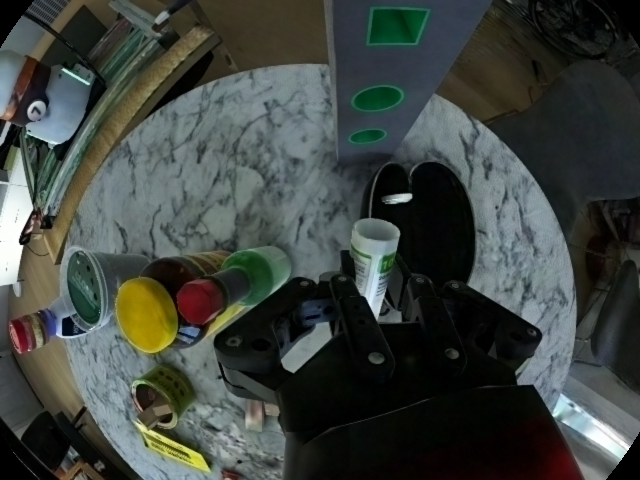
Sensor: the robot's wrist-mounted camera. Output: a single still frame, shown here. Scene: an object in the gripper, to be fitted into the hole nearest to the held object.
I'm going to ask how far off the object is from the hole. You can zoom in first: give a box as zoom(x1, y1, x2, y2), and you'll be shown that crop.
zoom(180, 10, 500, 330)
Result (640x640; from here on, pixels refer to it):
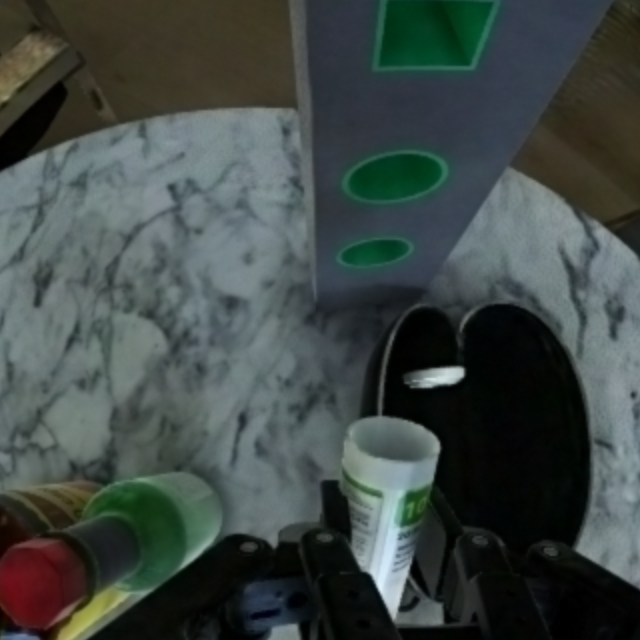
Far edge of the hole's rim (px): (398, 199)
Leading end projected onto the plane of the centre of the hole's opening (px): (351, 190)
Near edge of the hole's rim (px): (392, 155)
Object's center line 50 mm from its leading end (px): (369, 564)

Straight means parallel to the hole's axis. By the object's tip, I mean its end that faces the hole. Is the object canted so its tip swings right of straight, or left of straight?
Right

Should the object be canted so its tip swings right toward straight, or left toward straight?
Left
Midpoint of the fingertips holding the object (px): (375, 508)

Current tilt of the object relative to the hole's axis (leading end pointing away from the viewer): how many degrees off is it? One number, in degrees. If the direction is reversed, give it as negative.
-28

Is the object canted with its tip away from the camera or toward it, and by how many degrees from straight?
Tip toward the camera, 28°

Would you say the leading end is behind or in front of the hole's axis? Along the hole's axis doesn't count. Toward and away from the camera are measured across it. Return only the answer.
Behind

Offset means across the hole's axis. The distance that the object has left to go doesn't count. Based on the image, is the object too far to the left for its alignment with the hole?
Yes

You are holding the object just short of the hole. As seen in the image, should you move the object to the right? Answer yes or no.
Yes
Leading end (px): (393, 437)
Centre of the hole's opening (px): (395, 178)
